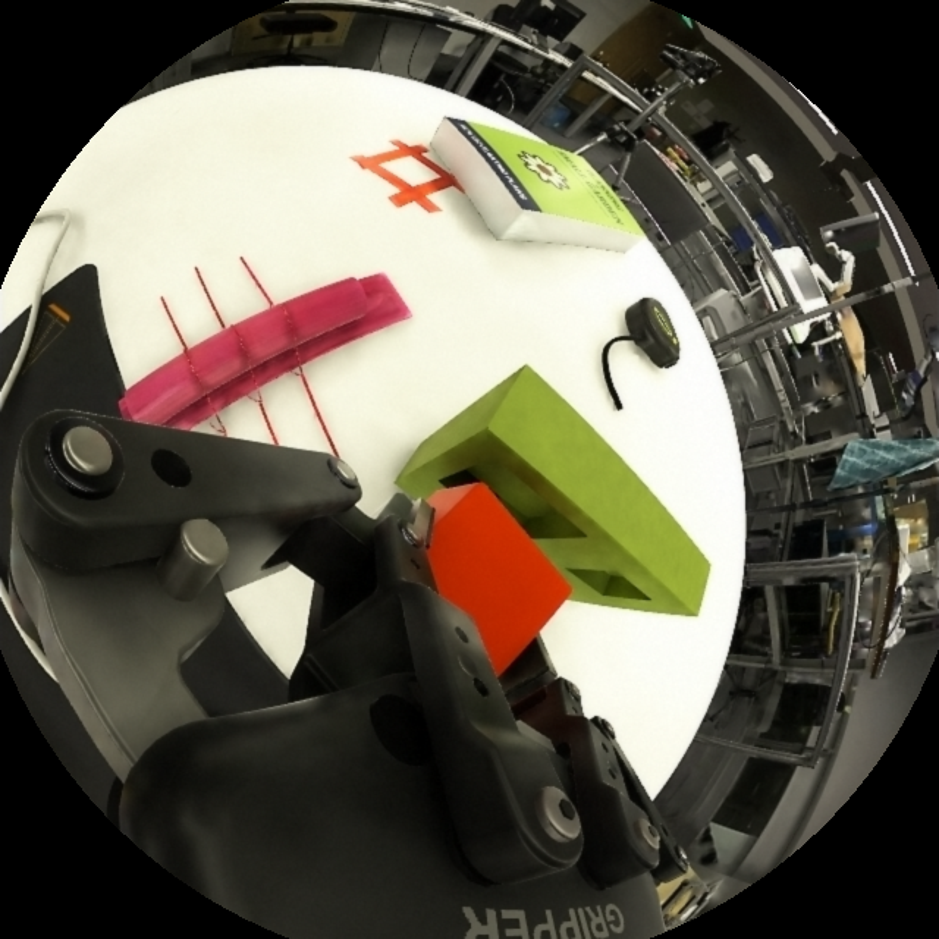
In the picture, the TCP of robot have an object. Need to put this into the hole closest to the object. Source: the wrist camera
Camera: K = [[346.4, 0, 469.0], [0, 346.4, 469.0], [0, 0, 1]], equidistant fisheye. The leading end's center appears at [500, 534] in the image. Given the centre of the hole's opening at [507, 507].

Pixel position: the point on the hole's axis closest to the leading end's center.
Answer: [490, 538]
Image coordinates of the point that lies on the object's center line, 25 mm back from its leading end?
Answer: [452, 583]
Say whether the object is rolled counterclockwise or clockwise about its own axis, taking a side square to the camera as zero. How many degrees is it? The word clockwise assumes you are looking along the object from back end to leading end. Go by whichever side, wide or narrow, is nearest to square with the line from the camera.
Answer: clockwise, 21 deg
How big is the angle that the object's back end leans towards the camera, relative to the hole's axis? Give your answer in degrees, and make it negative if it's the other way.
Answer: -1
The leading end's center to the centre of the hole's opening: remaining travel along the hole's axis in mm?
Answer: 15.4 mm
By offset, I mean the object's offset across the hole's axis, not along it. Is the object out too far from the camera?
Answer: No
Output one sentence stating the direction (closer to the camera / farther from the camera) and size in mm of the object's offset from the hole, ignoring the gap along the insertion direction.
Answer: The object is 11.2 mm closer to the camera.
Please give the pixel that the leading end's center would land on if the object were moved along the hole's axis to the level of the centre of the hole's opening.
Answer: [517, 500]
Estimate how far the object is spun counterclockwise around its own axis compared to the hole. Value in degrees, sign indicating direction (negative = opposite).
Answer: 2
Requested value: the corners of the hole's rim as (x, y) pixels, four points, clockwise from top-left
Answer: [437, 480], [493, 457], [589, 537], [516, 539]
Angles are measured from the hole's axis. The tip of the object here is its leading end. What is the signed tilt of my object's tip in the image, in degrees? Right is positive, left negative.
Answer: 15°
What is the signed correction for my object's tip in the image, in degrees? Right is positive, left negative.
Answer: -15°
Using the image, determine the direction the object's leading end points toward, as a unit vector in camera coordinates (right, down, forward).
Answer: [0.69, -0.65, 0.33]
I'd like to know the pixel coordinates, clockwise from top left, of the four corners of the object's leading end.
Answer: [438, 488], [483, 479], [576, 590], [510, 569]
